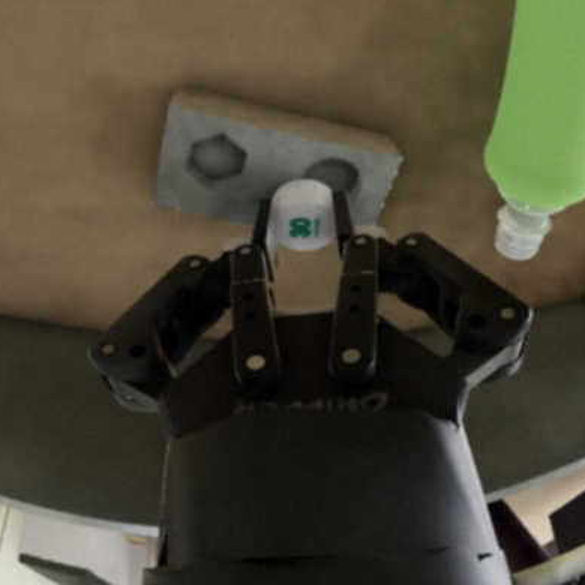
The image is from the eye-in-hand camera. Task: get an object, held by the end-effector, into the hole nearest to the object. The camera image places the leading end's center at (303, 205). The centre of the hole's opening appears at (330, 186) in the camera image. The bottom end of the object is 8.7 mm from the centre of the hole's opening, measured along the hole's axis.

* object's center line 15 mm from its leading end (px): (305, 226)
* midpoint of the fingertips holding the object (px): (305, 211)
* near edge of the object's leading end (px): (296, 179)
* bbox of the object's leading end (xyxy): [271, 179, 336, 228]
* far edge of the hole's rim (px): (336, 212)
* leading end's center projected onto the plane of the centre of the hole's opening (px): (302, 195)
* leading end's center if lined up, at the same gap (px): (333, 196)

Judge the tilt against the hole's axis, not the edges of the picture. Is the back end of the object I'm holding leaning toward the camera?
No.

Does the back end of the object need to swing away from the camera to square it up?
No

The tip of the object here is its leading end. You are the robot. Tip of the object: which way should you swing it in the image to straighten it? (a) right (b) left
b

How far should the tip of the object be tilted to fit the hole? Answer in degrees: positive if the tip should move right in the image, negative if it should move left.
-5°

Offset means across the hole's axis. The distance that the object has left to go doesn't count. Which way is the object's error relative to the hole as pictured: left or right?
Left

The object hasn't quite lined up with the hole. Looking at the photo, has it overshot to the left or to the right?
It has overshot to the left.
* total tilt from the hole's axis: 7°
